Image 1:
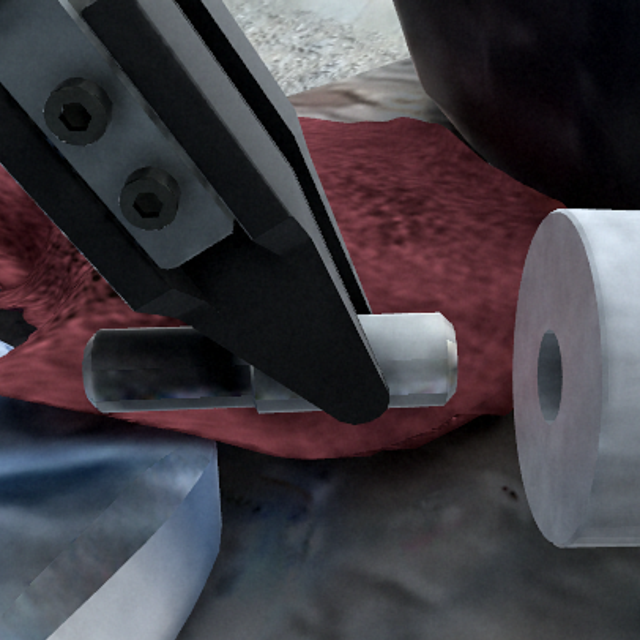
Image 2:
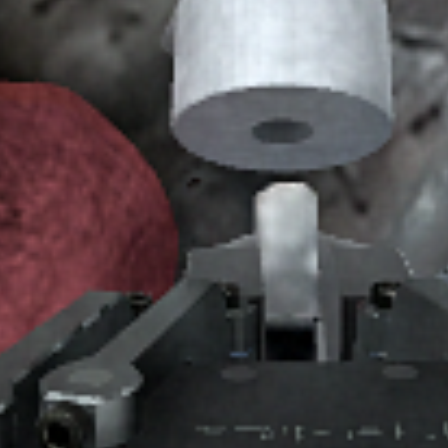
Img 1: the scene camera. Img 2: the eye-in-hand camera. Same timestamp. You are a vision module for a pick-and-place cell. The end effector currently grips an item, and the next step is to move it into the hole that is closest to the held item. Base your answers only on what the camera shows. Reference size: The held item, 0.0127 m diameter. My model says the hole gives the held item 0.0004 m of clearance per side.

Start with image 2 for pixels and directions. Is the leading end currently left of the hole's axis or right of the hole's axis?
right

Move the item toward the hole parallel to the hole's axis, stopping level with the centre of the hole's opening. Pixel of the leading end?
(285, 125)

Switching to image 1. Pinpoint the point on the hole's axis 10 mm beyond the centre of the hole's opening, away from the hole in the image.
(480, 376)

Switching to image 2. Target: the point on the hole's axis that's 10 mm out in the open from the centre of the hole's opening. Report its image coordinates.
(282, 175)

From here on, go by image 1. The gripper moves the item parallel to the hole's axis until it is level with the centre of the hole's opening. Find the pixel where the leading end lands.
(553, 359)

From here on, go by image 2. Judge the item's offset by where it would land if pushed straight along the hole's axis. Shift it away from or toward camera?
Away

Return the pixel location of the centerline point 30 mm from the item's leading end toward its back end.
(288, 336)

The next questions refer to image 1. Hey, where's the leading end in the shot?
(452, 358)

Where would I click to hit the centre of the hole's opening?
(549, 376)

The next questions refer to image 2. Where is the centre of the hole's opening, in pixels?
(282, 131)

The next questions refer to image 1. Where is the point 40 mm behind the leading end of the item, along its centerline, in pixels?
(158, 369)

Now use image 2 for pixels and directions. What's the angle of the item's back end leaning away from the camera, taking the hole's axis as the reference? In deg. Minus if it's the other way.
2

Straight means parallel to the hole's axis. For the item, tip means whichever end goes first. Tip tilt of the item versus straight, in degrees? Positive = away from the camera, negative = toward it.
-2°

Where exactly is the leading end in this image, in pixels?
(285, 189)

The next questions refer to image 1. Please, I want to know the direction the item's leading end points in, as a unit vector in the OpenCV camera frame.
[0.99, -0.03, 0.10]
